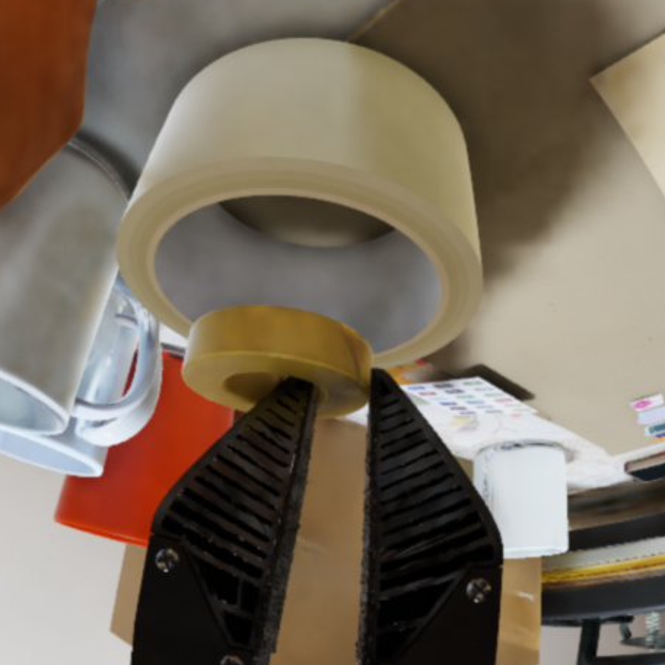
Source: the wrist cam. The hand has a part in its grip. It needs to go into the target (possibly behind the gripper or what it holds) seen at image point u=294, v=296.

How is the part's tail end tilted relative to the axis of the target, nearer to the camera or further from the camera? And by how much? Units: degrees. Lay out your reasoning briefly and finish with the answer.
If it were straight, the part would be seen about 64° from end-on
It's seen about 67° from end-on
Its tail end leans 67 - 64 = 3° further from the camera, so its leading end points nearer to the camera
Answer: further, 3 deg
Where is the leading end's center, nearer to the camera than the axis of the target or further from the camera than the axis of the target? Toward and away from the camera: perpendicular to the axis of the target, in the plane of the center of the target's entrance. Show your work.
Leading end at (280, 348), target at (294, 296)
Gap along the axis ≈ 13.6 mm
Pushed straight in, it lands at (287, 303)
Its miss has a component of 8.6 px further from the camera
Scale that way ≈ 1.98 px/mm
Offset = 8.6 / 1.98 = 4.3 mm
Answer: further
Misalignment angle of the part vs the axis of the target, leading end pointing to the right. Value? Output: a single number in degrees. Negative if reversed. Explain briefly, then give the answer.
Leading end at (280, 348)
10 mm back along its center line: (275, 384)
If it were straight, that would be at (275, 384)
The difference has a component of 0.5 px to the right
At about 4.04 px/mm, that's 0.5 / 4.04 = 0.1 mm
Its tail end leans asin(0.1 / 10) = 1° that way, so its leading end points to the left
Answer: -1
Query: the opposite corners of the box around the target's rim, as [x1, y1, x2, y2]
[153, 195, 441, 360]
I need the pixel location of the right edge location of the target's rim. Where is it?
(434, 317)
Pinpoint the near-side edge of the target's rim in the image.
(310, 197)
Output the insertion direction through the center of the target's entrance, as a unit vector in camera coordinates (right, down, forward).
[0.12, -0.83, 0.54]
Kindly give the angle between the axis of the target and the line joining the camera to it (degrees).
58 deg
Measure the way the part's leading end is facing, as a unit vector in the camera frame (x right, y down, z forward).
[0.12, -0.86, 0.50]
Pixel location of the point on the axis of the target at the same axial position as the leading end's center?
(288, 341)
